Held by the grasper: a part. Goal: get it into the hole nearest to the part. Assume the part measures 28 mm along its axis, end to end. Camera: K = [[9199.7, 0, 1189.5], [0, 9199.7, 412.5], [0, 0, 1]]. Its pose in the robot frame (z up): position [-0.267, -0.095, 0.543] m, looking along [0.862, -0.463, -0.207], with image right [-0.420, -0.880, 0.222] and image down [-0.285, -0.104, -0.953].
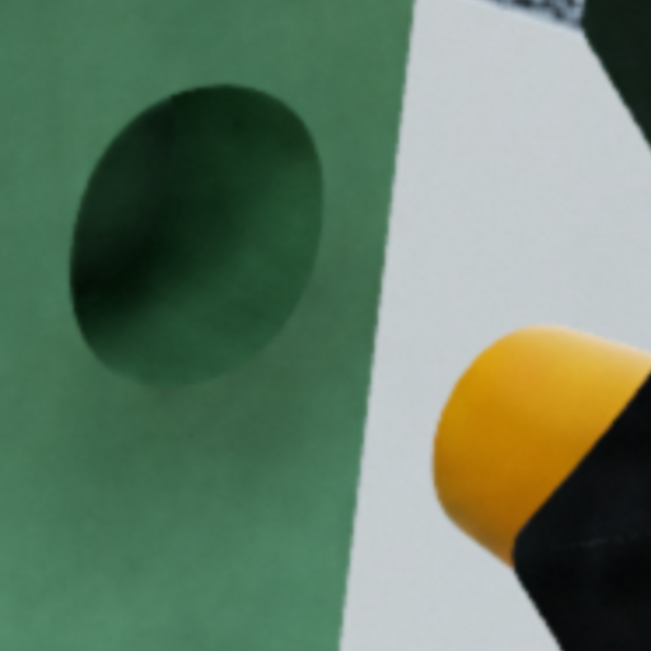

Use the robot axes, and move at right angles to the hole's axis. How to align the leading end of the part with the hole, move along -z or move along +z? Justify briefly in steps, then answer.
Move toward the bottom of the picture ≈ -2.4 mm, along [-0.10, 0.30, -0.95]
Move to the far side ≈ -5.5 mm, along [0.30, -0.90, -0.32]
z: -2.4 × -0.95 + -5.5 × -0.32 = 4.0 mm
Answer: +z
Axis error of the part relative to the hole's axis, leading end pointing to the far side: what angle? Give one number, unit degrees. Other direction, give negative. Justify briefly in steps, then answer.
Leading end at (517, 431)
10 mm back along its center line: (617, 482)
If it were straight, that would be at (616, 479)
The difference has a component of 2.9 px to the far side
At about 11.19 px/mm, that's 2.9 / 11.19 = 0.3 mm
Its back end leans asin(0.3 / 10) = 2° that way, so its leading end points to the near side
Answer: -2
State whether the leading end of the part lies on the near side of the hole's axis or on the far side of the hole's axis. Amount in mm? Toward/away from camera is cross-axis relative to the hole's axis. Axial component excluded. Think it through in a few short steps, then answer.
Leading end at (517, 431), hole at (198, 236)
Gap along the axis ≈ 29.5 mm
Pushed straight in, it lands at (238, 295)
Its miss has a component of 62.6 px to the far side
Scale that way ≈ 11.29 px/mm
Offset = 62.6 / 11.29 = 5.5 mm
Answer: far side, 5.5 mm
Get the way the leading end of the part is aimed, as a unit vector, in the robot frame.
[0.94, 0.34, 0.02]
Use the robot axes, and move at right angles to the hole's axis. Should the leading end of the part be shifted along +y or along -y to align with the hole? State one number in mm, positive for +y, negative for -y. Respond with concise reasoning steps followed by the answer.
Move toward the bottom of the picture ≈ -2.4 mm, along [-0.10, 0.30, -0.95]
Move to the far side ≈ -5.5 mm, along [0.30, -0.90, -0.32]
y: -2.4 × 0.3 + -5.5 × -0.9 = 4.2 mm
Answer: 4.2
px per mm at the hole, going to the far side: 11.4
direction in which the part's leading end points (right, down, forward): [-0.69, -0.32, 0.65]
